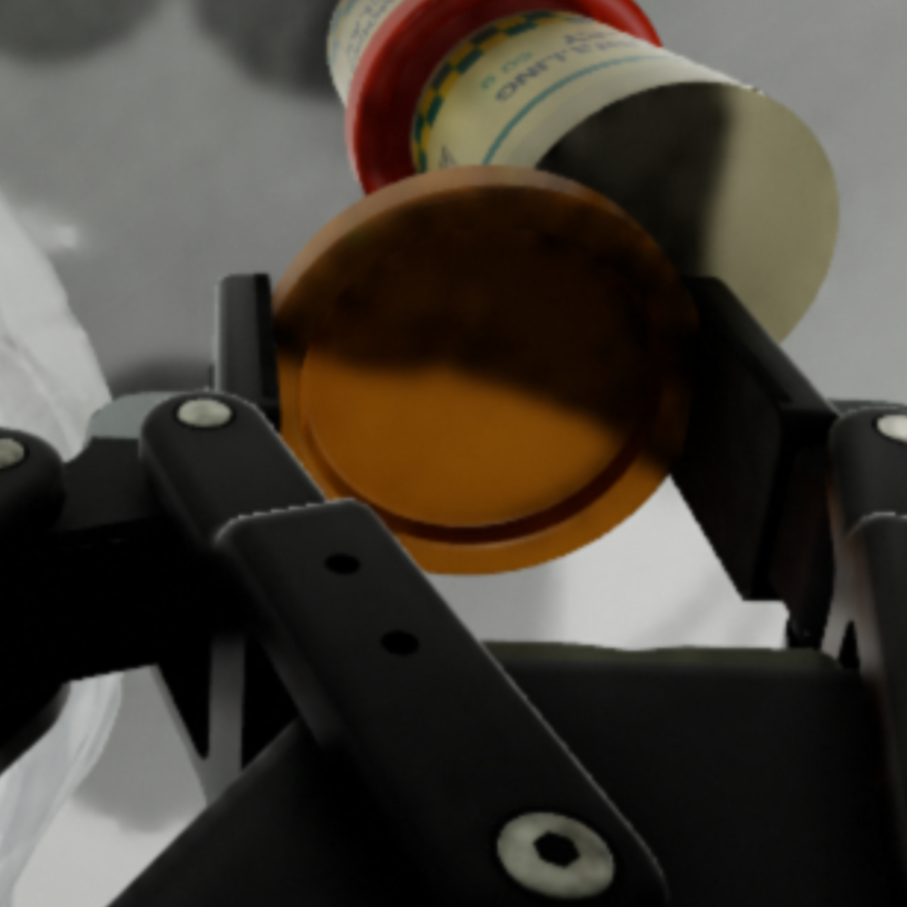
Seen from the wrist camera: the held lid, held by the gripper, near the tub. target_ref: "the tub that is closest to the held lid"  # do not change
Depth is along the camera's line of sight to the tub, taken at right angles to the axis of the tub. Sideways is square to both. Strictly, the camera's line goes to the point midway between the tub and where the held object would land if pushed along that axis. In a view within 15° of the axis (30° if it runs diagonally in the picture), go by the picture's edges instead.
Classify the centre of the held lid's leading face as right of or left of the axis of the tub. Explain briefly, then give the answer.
Leading end at [469, 367], tub at [667, 252]
Gap along the axis ≈ 6.5 mm
Pushed straight on, it lands at [453, 342]
Its miss has a component of 220.9 px left
Scale that way ≈ 8.37 px/mm
Offset = 220.9 / 8.37 = 26.4 mm
So: Left
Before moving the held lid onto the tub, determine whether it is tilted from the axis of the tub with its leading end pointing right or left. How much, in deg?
5° right
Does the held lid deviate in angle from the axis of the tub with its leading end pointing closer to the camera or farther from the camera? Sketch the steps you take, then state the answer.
If it were straight, the held lid would be seen about 33° from end-on
It's seen about 29° from end-on
Its rear end leans 33 - 29 = 4° closer to the camera, so its leading end points farther from the camera
So: Farther
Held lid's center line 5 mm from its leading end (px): [476, 387]
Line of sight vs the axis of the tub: 34°
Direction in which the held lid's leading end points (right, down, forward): [0.04, -0.41, 0.91]
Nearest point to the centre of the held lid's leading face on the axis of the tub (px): [691, 274]
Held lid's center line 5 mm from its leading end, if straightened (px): [482, 387]
